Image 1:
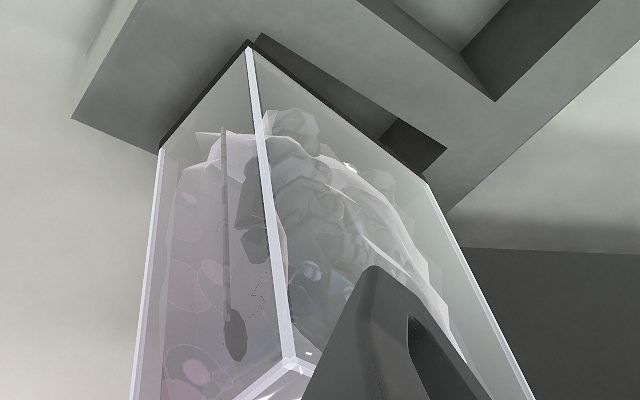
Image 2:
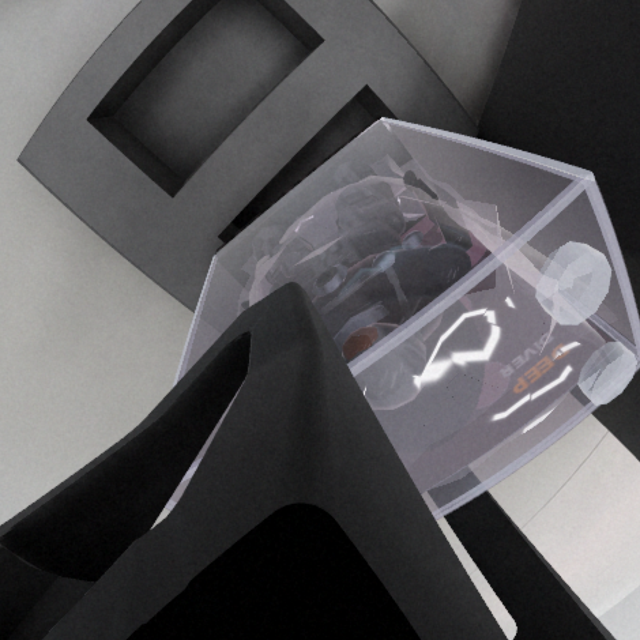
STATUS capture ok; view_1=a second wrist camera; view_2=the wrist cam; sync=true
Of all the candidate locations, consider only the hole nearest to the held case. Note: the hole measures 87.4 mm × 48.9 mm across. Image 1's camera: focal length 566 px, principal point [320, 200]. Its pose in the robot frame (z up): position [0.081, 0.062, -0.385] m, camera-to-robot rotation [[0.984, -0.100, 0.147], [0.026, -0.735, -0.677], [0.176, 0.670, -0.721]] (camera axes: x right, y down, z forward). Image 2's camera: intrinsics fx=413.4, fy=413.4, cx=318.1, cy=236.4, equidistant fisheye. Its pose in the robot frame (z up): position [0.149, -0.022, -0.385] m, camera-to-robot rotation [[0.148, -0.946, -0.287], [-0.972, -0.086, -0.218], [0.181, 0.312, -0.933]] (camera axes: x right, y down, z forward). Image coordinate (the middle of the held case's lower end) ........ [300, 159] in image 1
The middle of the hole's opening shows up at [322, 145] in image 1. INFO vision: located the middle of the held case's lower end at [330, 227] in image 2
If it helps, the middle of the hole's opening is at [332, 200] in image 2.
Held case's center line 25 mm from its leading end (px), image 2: [340, 249]
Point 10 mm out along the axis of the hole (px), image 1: [327, 162]

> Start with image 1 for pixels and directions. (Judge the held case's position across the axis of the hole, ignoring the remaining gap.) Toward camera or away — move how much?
3.0 mm away from the camera.

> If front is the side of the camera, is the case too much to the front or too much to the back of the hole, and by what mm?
Too much to the front, 3.0 mm.
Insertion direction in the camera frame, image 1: [-0.18, -0.67, 0.72]
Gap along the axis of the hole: 8.3 mm

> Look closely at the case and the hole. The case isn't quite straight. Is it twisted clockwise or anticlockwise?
clockwise

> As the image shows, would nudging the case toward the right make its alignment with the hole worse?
No

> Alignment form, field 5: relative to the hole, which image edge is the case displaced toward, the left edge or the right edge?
Left edge
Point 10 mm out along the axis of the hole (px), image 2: [337, 205]
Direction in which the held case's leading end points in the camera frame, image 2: [-0.11, -0.33, 0.94]

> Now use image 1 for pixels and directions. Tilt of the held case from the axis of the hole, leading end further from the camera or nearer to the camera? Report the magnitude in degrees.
4.2° further

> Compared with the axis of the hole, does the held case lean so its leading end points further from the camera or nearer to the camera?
Further
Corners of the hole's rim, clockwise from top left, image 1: [261, 31], [448, 148], [366, 227], [181, 142]
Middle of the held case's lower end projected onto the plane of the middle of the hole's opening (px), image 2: [326, 221]
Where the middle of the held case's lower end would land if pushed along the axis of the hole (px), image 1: [297, 145]
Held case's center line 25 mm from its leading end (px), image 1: [310, 204]
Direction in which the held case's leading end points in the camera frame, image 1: [-0.15, -0.62, 0.77]

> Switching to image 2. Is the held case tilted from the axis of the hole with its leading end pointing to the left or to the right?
Right

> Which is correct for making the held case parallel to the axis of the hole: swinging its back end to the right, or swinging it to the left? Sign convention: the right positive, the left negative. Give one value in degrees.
+4.2
